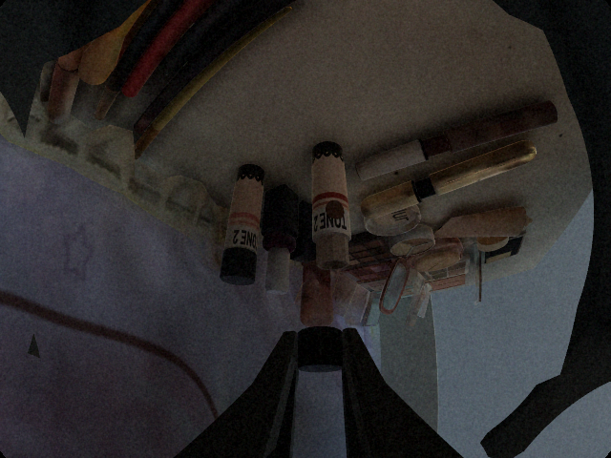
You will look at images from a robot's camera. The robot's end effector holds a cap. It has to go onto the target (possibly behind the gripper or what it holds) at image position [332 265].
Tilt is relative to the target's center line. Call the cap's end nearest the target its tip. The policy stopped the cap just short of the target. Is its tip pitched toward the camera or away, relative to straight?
Its tip is pitched away from the camera.

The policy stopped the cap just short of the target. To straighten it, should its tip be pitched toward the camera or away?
Its tip should be pitched toward the camera.

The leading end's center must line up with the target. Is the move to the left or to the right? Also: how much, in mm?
Right, 6.3 mm

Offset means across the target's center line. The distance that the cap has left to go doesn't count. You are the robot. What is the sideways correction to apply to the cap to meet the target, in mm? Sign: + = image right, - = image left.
+6.3 mm

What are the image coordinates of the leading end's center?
[320, 333]

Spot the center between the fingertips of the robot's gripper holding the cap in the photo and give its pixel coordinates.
[319, 338]

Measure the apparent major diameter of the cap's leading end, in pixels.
46 px

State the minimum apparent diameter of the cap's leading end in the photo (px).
14 px

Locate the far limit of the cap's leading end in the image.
[320, 339]

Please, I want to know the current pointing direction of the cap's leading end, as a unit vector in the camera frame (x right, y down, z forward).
[0.01, -0.75, 0.66]

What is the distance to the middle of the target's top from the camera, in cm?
12.1 cm

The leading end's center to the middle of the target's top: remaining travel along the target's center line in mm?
31.2 mm

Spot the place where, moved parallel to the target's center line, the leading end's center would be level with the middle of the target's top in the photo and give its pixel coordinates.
[319, 265]
